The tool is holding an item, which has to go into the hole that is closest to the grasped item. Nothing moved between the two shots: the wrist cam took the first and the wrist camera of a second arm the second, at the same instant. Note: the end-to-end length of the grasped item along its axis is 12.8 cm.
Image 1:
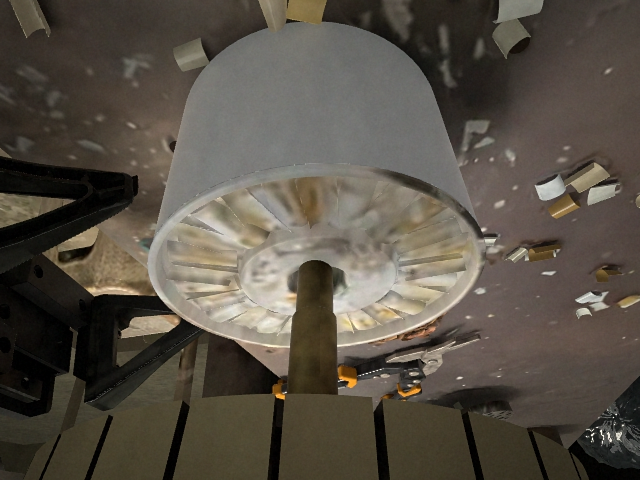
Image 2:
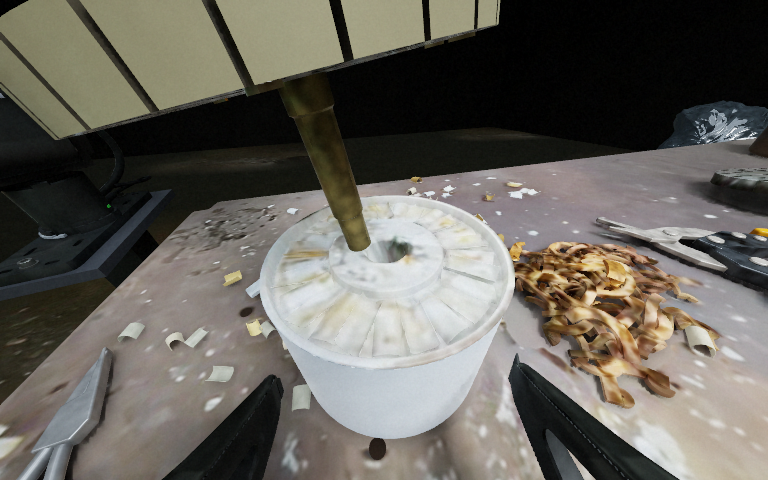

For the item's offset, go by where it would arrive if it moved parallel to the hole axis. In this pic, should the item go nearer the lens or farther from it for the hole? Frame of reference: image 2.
Nearer
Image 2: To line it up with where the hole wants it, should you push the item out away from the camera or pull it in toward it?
Pull in
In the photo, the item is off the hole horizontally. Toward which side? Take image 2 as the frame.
The left side
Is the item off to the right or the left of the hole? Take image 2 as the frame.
It's off to the left.
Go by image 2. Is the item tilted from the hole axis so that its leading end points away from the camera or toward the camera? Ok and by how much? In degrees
Away, 1°
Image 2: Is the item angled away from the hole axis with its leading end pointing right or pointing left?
Right
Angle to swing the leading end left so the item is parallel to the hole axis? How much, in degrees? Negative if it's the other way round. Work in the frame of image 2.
10
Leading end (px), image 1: (315, 271)
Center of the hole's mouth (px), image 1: (318, 282)
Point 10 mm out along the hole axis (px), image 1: (319, 304)
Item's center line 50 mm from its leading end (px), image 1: (312, 398)
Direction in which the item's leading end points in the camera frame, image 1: [0.01, -0.70, 0.71]
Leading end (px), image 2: (359, 244)
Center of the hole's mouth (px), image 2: (385, 247)
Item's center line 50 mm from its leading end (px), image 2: (328, 156)
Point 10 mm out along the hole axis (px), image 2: (384, 233)
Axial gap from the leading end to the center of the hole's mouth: 0.32 cm
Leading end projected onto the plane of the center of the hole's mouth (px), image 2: (360, 248)
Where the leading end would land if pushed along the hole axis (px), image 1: (315, 264)
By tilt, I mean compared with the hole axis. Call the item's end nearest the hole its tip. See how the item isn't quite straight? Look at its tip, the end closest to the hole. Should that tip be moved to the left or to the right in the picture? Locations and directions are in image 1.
Left
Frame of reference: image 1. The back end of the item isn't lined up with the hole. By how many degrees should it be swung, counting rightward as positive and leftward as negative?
+3°
